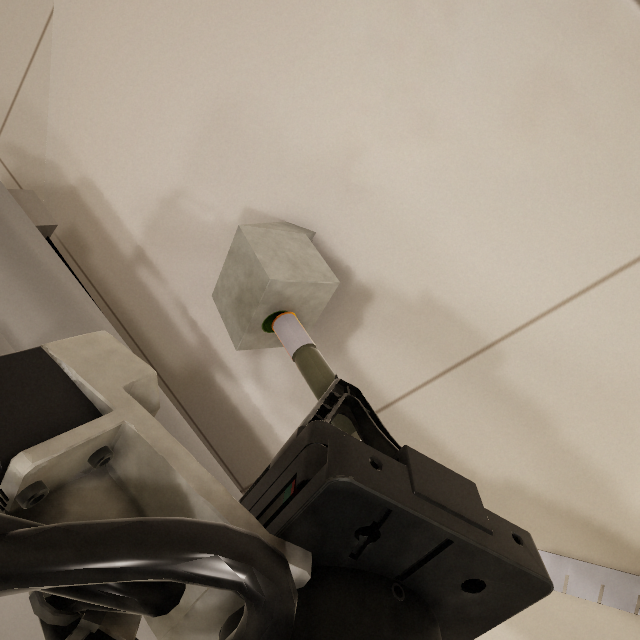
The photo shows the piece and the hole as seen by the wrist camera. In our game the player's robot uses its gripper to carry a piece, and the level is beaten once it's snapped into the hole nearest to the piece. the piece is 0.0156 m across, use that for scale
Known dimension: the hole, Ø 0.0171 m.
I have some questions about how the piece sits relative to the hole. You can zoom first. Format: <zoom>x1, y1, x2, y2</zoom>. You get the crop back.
<zoom>220, 280, 350, 410</zoom>
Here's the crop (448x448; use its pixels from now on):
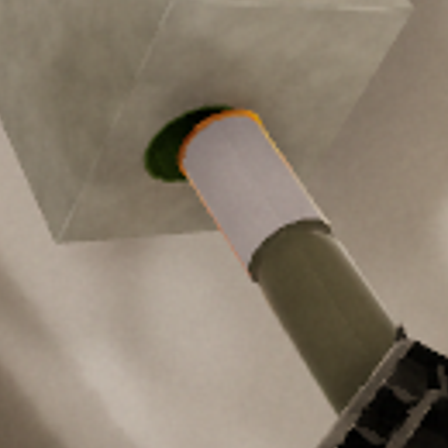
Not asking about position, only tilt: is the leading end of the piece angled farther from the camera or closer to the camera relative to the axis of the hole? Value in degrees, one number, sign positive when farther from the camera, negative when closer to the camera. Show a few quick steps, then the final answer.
Leading end at x=220, y=145
30 mm back along its center line: x=303, y=272
If it were straight, that would be at x=298, y=283
The difference has a component of 6.5 px closer to the camera
At about 3.06 px/mm, that's 6.5 / 3.06 = 2.1 mm
Its rear end leans asin(2.1 / 30) = 4° that way, so its leading end points farther from the camera
Answer: 4
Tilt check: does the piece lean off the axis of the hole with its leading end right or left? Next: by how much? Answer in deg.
3 degrees left
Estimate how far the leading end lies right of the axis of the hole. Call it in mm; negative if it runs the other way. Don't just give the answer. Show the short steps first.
Leading end at x=220, y=145, hole at x=195, y=144
Gap along the axis ≈ 1.7 mm
Pushed straight in, it lands at x=216, y=138
Its miss has a component of 21.7 px right
Scale that way ≈ 5.99 px/mm
Offset = 21.7 / 5.99 = 3.6 mm
Answer: 3.6
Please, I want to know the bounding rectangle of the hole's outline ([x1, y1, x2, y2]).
[147, 108, 242, 179]
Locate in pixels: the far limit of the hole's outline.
x=209, y=169
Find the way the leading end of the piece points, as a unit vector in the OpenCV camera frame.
[-0.48, -0.65, 0.59]
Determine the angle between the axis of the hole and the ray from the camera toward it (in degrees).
55
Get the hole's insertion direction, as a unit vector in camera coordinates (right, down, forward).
[-0.45, -0.72, 0.53]
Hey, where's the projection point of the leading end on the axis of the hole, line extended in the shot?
x=199, y=151
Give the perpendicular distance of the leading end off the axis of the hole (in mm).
3.9
